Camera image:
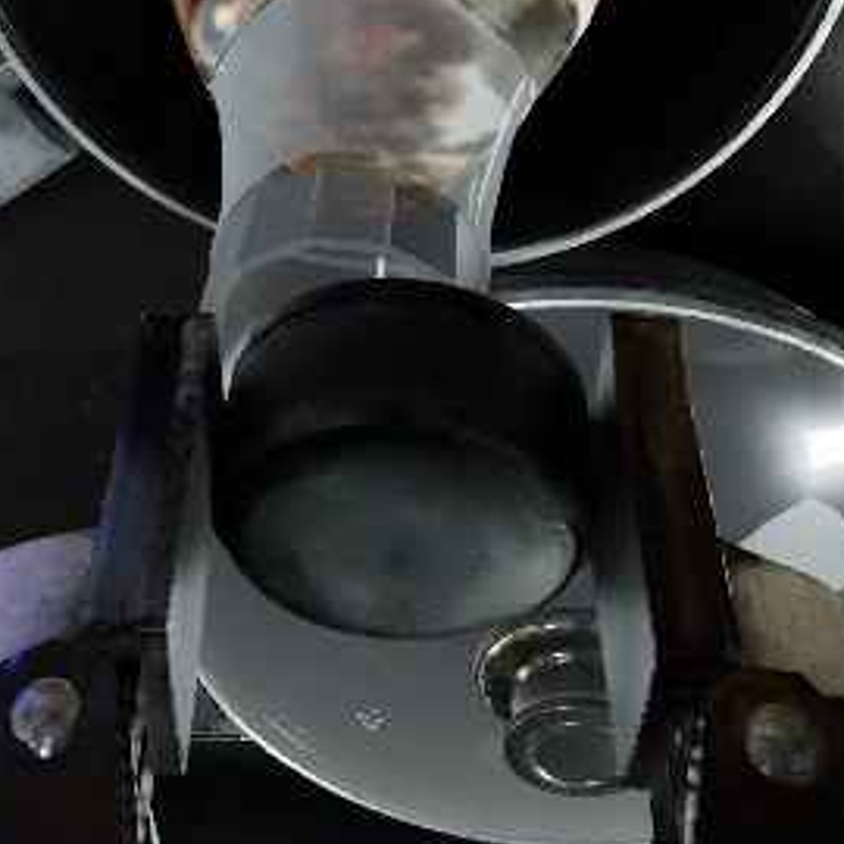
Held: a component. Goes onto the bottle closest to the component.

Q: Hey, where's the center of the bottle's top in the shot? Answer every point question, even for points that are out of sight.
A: (341, 354)
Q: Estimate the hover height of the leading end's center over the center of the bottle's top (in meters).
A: 0.0060 m
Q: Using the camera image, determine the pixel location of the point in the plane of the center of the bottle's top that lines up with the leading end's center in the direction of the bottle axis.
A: (411, 358)
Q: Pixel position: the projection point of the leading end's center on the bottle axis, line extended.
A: (337, 391)
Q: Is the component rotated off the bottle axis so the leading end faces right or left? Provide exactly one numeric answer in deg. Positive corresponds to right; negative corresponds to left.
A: -1
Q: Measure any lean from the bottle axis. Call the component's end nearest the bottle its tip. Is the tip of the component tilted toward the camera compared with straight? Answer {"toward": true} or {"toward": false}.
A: {"toward": true}
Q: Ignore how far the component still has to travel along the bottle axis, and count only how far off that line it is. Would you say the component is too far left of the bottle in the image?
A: No
